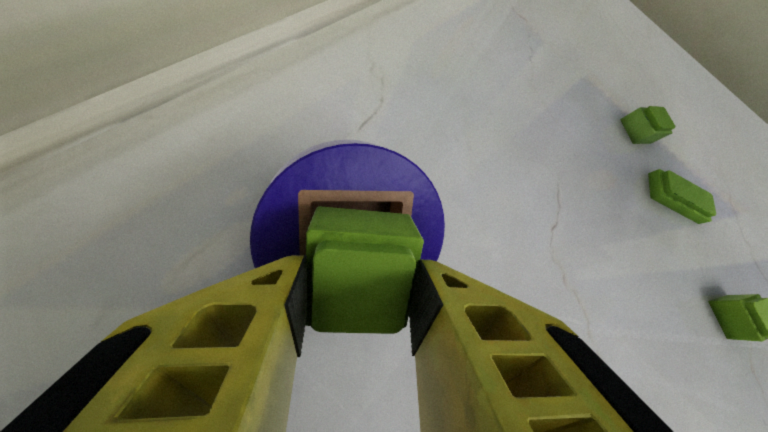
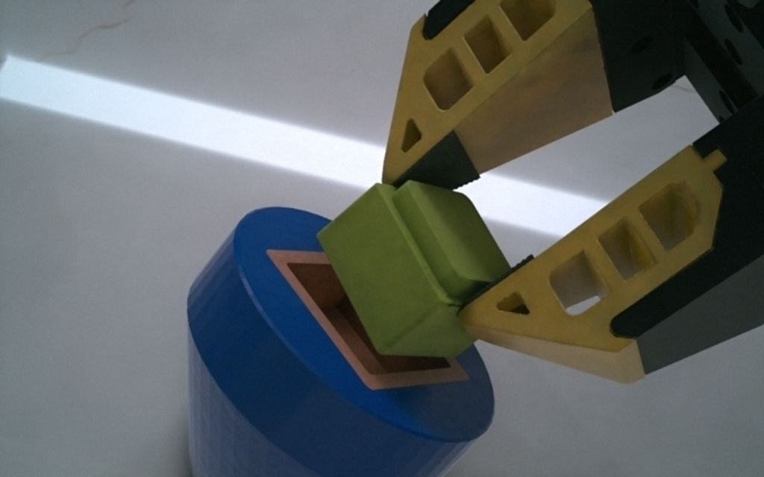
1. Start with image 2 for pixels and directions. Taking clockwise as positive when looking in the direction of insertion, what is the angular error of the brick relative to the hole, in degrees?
3°
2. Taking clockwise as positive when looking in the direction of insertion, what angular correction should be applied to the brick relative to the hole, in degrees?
-3°
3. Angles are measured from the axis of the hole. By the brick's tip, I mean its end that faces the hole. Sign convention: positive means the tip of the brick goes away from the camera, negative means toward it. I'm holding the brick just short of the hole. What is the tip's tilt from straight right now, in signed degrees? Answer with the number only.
2
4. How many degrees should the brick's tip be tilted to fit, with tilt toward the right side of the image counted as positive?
9°
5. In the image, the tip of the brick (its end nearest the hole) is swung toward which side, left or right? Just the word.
left
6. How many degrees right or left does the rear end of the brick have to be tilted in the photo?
9° left.
